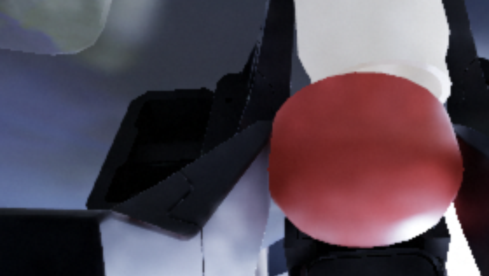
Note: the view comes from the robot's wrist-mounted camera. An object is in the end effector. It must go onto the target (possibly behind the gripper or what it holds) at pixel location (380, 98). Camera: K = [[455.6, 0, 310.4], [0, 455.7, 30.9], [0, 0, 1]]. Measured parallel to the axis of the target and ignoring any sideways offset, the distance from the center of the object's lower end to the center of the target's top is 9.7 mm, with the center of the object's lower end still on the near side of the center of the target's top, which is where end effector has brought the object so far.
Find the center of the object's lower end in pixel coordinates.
[359, 138]
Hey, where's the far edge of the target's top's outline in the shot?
[383, 128]
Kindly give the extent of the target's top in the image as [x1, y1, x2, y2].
[312, 59, 451, 128]
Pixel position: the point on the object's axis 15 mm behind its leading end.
[365, 195]
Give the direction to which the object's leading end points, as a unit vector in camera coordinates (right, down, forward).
[0.01, -0.59, 0.80]
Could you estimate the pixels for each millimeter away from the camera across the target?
2.0
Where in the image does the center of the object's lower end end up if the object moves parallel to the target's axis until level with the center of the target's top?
[355, 101]
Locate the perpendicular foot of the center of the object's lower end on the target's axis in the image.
[386, 135]
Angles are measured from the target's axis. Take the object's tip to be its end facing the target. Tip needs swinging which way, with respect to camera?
Toward the camera.
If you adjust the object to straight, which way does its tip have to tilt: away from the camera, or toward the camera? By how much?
Toward the camera, 16.3 degrees
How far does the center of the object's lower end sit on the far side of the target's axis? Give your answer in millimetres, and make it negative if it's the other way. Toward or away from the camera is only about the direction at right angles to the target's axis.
0.3
